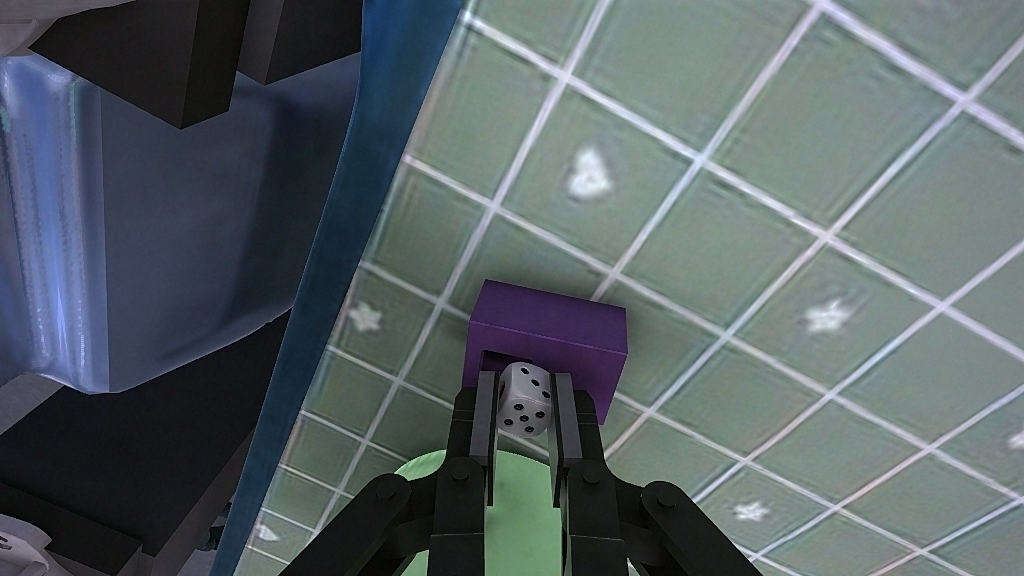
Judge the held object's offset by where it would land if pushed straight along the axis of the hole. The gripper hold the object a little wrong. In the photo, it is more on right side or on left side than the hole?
Right side
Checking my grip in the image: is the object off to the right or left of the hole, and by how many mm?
Right, 7 mm
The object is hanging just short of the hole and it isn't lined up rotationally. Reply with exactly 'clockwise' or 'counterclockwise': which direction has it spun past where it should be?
clockwise
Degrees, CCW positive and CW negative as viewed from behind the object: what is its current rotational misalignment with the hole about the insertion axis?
-17°
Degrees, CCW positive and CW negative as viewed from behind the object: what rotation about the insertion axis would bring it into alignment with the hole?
17°
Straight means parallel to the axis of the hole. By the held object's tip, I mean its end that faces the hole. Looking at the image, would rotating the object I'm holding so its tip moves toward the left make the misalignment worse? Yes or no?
Yes
